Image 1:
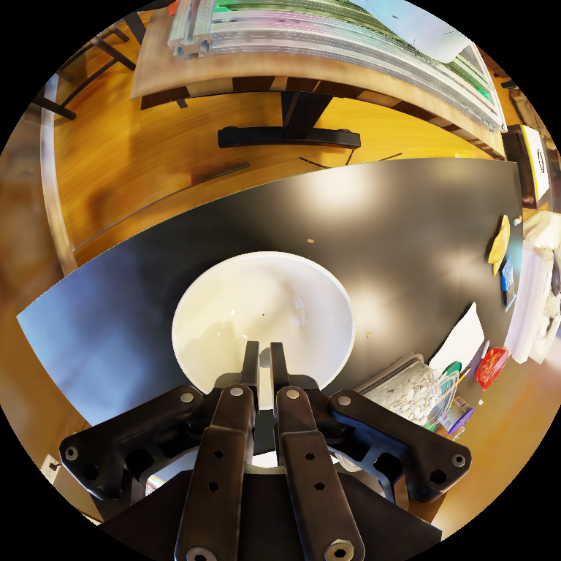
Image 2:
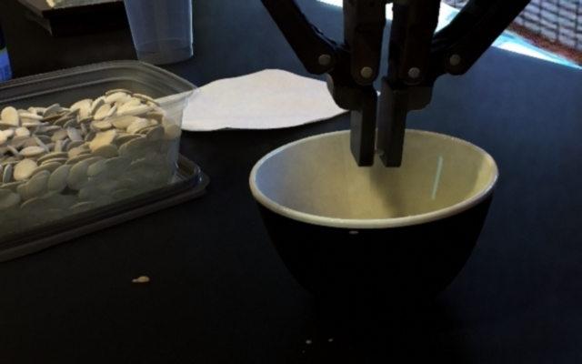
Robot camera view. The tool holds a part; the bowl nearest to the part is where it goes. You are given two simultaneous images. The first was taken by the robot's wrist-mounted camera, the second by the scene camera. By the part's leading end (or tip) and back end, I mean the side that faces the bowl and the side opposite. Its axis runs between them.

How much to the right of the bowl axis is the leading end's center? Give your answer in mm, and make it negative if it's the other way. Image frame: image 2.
0.4

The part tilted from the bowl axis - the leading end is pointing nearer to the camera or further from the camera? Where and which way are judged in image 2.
Nearer

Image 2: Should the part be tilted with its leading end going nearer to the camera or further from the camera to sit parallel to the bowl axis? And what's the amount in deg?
Further, 17°
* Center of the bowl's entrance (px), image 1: (267, 349)
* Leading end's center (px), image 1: (267, 356)
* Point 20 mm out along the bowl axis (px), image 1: (271, 371)
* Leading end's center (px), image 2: (372, 155)
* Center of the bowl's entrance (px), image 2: (371, 167)
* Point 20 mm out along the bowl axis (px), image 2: (370, 127)
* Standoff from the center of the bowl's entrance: 5.7 mm
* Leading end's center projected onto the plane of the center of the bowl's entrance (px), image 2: (372, 167)
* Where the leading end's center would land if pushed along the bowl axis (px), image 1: (266, 350)
